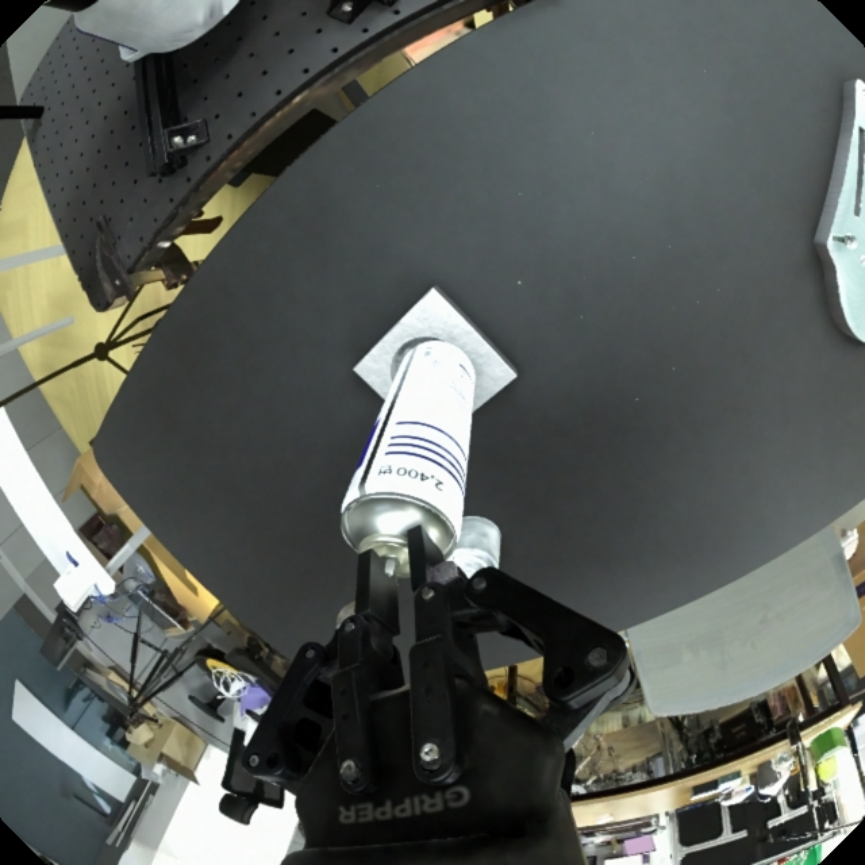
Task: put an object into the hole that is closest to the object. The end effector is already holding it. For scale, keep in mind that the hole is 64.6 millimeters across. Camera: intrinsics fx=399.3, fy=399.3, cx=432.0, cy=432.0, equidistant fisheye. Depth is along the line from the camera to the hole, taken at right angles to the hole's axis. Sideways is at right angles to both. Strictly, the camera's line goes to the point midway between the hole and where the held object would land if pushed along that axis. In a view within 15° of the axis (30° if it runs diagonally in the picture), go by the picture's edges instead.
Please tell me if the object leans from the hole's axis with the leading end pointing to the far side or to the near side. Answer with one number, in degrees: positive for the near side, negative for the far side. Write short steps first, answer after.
Leading end at [437, 373]
50 mm back along its center line: [429, 406]
If it were straight, that would be at [426, 396]
The difference has a component of 7.7 px to the far side
At about 1.29 px/mm, that's 7.7 / 1.29 = 6.0 mm
Its back end leans asin(6.0 / 50) = 7° that way, so its leading end points to the near side
Answer: +7
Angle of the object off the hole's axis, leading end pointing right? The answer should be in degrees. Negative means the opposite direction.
-6
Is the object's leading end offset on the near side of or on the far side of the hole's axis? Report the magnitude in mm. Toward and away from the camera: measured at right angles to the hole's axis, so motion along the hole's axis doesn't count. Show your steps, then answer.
Leading end at [437, 373], hole at [427, 373]
Gap along the axis ≈ 11.4 mm
Pushed straight in, it lands at [439, 368]
Its miss has a component of 9.9 px to the near side
Scale that way ≈ 1.11 px/mm
Offset = 9.9 / 1.11 = 8.9 mm
Answer: 8.9 mm to the near side
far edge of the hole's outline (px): [411, 404]
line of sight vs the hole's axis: 22°
